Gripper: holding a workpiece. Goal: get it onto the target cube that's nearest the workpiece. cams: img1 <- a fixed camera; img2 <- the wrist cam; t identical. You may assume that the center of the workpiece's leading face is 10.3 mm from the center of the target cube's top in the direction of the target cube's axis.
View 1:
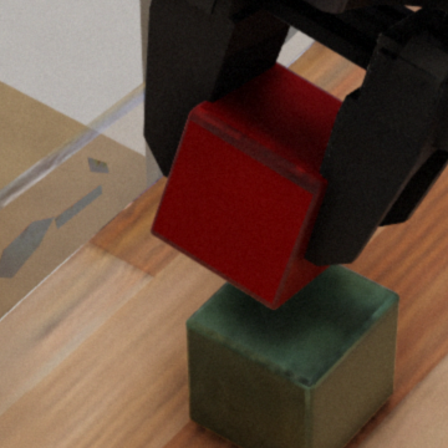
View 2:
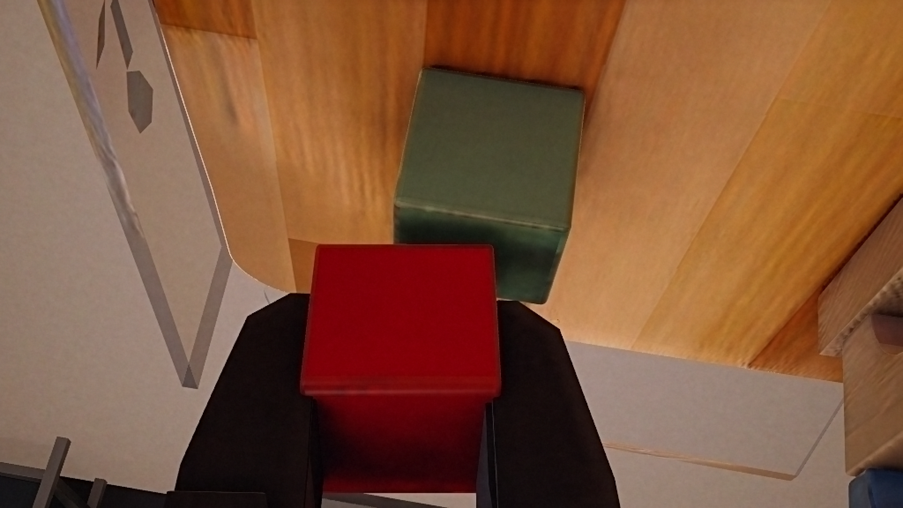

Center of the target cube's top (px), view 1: (293, 306)
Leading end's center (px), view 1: (250, 243)
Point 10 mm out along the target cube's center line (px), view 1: (294, 268)
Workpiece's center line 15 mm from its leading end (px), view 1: (273, 180)
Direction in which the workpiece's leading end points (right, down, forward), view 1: [-0.33, 0.76, 0.56]
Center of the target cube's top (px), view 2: (474, 259)
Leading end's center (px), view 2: (406, 301)
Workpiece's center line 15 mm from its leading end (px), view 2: (404, 372)
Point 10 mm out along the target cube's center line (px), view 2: (466, 310)
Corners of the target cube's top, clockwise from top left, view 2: (390, 201), (572, 229), (547, 308), (391, 283)
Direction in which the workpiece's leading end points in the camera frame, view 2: [-0.01, -0.72, 0.69]
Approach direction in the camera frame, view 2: [0.15, -0.87, 0.47]
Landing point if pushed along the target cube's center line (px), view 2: (416, 248)
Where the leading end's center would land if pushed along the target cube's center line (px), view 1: (250, 282)

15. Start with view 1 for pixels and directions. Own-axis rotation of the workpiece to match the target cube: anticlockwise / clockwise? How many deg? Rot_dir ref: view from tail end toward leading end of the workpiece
3° clockwise

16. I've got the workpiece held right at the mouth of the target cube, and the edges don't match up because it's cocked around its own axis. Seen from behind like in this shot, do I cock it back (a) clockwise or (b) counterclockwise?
a

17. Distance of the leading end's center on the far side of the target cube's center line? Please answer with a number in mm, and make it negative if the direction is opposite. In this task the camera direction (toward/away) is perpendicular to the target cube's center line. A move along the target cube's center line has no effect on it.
6.3

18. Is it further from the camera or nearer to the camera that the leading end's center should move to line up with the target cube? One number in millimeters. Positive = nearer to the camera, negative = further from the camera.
6.3

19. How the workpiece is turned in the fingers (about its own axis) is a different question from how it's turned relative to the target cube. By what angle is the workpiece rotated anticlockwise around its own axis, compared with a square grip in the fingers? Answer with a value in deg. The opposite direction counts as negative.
1

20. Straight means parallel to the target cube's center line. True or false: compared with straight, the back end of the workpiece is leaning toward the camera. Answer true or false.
false

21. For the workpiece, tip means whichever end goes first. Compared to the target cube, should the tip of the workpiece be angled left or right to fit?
Right.

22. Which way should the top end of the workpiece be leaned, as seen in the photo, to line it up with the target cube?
Left

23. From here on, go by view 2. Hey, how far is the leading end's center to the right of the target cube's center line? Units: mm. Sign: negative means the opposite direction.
-10.4

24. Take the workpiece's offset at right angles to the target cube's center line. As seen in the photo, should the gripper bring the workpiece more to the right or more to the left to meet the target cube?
It should bring it more to the right.
